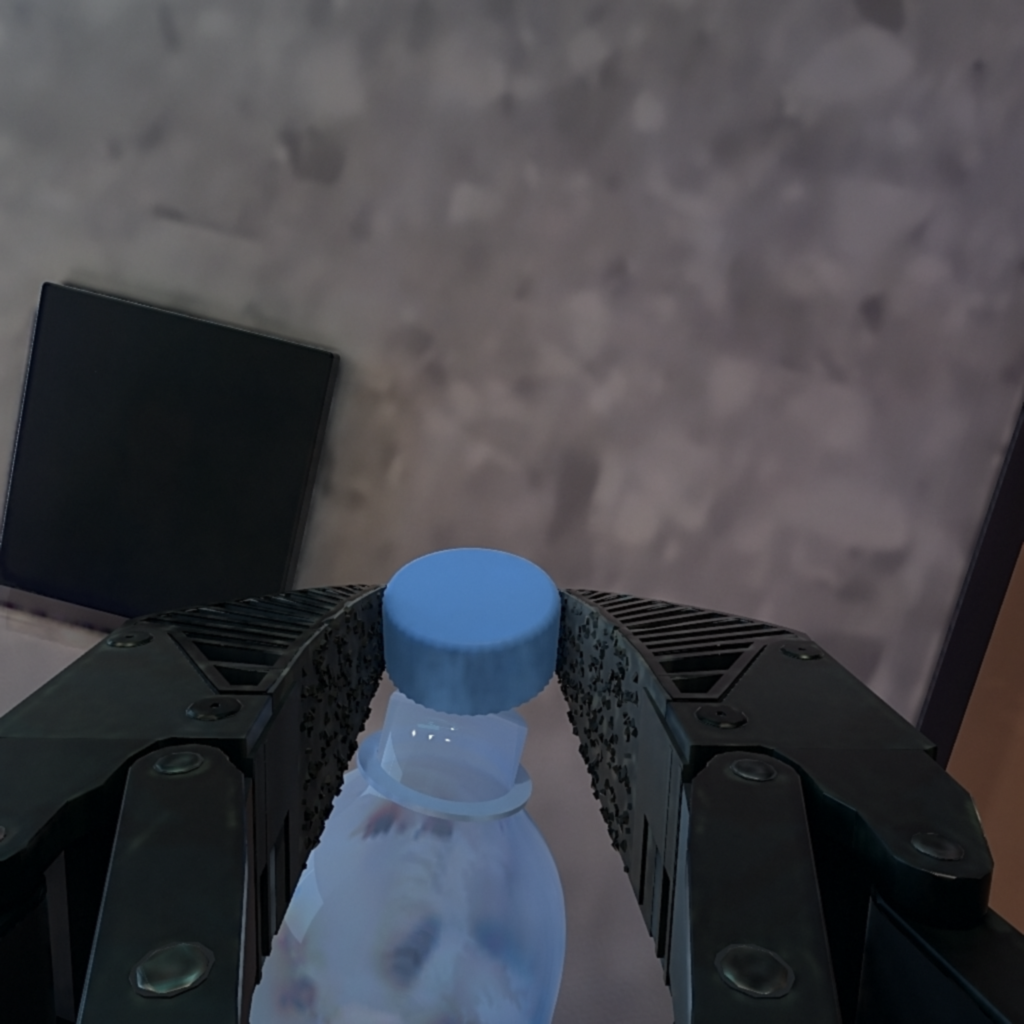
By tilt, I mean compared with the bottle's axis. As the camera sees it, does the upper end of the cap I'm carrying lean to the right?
No
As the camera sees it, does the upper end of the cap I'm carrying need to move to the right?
Yes
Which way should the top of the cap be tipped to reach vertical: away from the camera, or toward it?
away
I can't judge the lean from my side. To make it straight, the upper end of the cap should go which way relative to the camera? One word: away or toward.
away
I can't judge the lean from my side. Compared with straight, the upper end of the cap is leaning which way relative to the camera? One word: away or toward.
toward
